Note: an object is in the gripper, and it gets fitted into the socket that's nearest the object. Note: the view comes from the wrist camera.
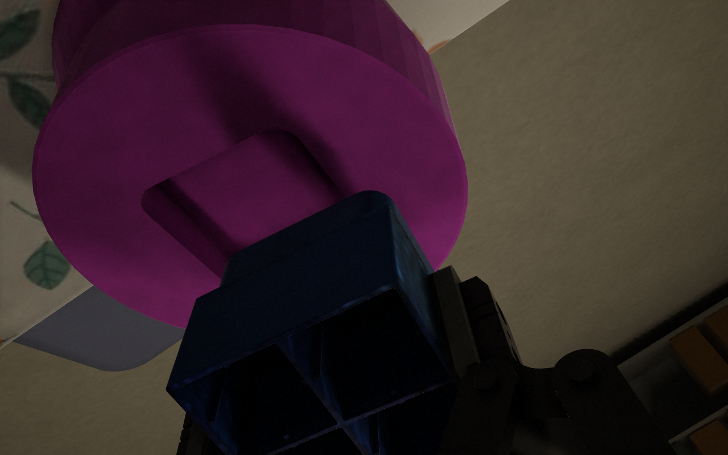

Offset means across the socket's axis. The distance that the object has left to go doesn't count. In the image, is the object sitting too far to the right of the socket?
Yes
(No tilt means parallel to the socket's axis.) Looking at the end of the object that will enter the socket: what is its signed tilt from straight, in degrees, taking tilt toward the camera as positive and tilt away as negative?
-15°
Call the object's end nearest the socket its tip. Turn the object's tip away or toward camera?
toward
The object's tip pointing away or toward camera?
away
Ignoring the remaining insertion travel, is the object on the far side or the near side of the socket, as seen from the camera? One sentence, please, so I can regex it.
It is on the far side.
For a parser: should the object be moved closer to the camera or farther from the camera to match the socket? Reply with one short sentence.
It should be moved closer to the camera.
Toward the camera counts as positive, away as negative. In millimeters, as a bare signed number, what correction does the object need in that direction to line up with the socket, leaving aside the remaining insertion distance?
3.5
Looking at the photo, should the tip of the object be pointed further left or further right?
It should be pointed further left.
